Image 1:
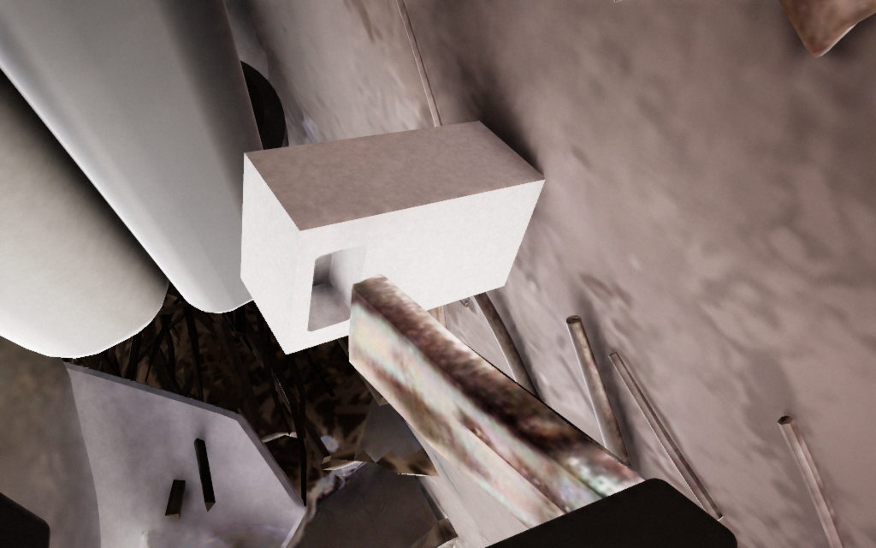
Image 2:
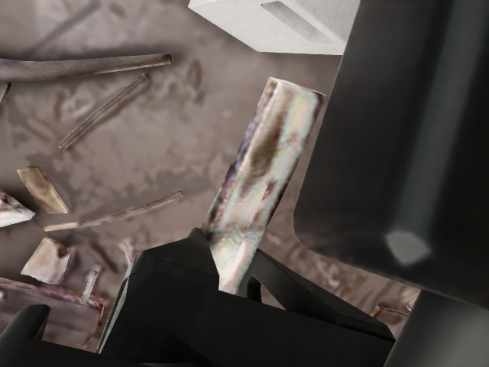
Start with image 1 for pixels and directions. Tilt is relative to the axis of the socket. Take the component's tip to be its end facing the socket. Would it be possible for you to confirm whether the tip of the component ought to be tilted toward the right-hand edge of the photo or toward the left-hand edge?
It ought to be tilted toward the right-hand edge.
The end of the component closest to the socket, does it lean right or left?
It leans left.
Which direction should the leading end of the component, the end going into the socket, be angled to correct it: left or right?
right
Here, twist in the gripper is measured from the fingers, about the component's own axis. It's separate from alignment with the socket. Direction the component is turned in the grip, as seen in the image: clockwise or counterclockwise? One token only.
clockwise
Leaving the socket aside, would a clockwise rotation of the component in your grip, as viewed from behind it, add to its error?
Yes
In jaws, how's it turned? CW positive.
+21°
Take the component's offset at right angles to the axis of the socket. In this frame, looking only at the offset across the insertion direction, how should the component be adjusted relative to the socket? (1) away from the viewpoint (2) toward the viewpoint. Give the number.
1
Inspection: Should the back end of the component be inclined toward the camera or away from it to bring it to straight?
The back end should be inclined 2° away from the camera.
